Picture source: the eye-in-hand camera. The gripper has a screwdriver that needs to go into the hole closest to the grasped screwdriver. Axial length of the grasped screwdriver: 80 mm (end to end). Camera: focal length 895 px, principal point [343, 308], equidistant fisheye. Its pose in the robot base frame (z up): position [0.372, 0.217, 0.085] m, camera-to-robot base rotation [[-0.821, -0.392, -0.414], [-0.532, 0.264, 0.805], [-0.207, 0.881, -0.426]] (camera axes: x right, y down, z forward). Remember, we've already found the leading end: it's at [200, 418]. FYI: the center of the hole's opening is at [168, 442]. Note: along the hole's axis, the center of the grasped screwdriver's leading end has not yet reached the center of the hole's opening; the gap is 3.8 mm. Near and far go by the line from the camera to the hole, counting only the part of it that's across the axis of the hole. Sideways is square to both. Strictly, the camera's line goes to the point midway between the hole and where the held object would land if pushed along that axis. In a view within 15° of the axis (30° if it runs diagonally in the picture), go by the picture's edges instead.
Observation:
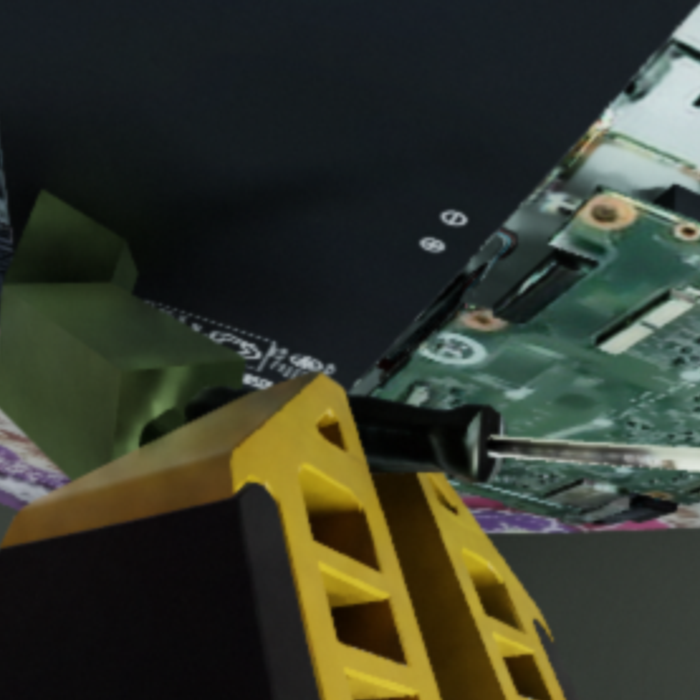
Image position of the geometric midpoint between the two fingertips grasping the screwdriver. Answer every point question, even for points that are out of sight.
[319, 409]
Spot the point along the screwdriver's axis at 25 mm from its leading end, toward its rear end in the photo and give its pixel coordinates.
[321, 430]
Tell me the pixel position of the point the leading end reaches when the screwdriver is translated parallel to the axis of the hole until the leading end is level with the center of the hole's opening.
[187, 409]
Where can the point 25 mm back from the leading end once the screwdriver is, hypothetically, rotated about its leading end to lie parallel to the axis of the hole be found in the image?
[309, 489]
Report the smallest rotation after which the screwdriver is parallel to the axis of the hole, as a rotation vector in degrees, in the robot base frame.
[-17, 5, -6]
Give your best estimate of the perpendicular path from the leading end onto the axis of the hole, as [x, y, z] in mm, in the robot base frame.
[0.7, 2.3, 5.4]
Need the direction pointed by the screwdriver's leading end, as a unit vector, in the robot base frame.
[0.33, 0.94, -0.11]
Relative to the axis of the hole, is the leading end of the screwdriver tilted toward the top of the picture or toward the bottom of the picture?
down
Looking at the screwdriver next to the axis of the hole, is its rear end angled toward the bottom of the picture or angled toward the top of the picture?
up
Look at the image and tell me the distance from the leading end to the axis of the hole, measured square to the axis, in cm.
0.6
